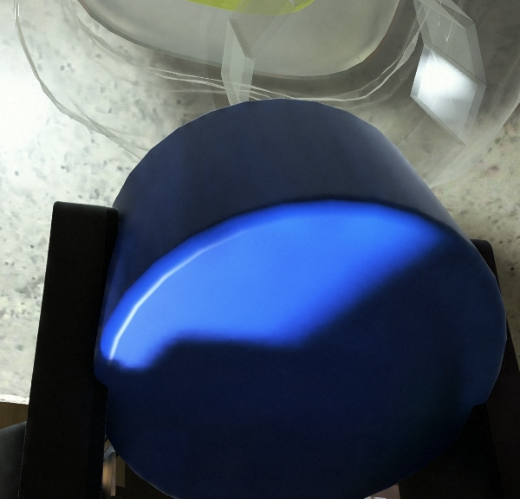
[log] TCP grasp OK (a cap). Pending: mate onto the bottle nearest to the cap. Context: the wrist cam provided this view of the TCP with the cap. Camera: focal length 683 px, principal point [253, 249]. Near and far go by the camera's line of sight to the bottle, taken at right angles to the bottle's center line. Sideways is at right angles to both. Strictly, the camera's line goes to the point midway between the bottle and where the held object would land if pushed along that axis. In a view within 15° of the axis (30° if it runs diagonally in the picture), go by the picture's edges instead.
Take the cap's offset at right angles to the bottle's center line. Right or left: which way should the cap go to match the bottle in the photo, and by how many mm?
Right, 20.2 mm

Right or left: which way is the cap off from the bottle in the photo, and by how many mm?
Left, 20.2 mm

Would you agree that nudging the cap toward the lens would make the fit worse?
No

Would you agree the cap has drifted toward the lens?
No

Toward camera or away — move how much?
5.2 mm toward the camera.
